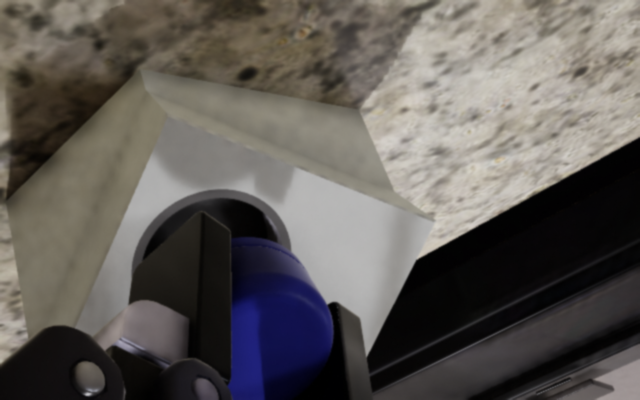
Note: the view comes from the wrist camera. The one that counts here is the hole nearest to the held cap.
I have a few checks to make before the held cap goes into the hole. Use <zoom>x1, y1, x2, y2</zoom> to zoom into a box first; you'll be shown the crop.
<zoom>60, 60, 370, 370</zoom>
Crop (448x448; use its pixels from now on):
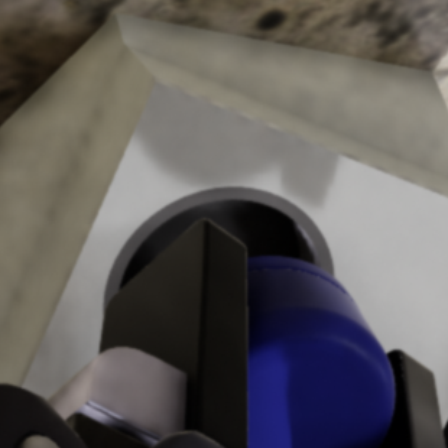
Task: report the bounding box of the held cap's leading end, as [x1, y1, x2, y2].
[147, 254, 361, 443]
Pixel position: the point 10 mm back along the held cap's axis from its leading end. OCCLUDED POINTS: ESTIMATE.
[274, 390]
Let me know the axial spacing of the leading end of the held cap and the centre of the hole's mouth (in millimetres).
15
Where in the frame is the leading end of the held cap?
[257, 352]
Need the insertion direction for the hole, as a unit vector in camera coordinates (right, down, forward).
[-0.39, -0.33, 0.86]
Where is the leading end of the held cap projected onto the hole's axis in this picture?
[251, 341]
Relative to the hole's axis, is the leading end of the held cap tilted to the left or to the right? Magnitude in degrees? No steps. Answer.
4° right
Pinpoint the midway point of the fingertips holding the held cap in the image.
[276, 336]
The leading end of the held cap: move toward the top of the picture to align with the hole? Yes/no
Yes
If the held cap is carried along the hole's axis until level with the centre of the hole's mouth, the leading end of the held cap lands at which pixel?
[229, 308]
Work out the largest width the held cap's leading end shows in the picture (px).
220
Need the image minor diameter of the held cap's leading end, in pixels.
181
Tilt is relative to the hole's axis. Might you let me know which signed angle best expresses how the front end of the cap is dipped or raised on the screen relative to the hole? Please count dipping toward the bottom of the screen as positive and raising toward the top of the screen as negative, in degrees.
-3°
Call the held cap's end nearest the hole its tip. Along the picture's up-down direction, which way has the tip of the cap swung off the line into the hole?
Upward
